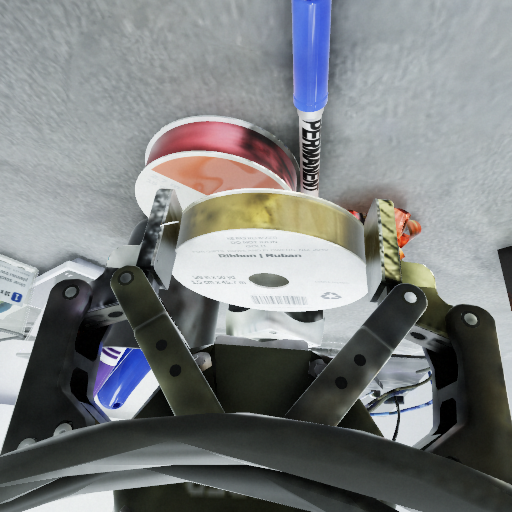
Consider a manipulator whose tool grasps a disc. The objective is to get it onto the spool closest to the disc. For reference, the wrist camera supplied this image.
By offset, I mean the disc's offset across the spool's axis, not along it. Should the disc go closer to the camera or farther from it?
Farther
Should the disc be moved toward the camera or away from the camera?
away from the camera
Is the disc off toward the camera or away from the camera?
toward the camera
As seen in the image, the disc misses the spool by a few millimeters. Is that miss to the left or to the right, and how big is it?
To the right, 32.3 mm
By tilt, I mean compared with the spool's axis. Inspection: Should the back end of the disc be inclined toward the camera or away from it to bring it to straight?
The back end should be inclined 2° toward the camera.
